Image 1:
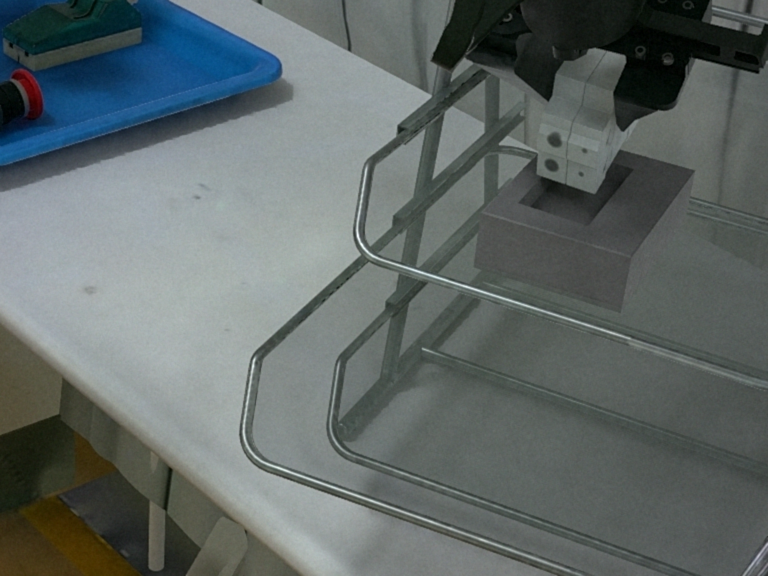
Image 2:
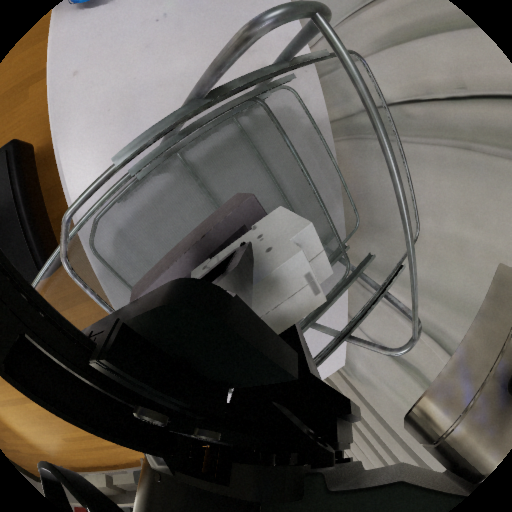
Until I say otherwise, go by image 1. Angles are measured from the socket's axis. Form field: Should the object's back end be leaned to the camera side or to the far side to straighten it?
The back end should be leaned 14° to the far side.
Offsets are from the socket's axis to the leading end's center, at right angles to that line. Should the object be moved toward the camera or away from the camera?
toward the camera
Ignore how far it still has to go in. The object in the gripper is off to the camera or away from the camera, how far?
Away from the camera, 24.5 mm.
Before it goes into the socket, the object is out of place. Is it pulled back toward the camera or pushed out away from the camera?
Pushed out
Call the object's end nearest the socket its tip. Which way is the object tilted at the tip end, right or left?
Right
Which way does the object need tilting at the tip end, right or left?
Left
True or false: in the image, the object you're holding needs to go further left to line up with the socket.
True
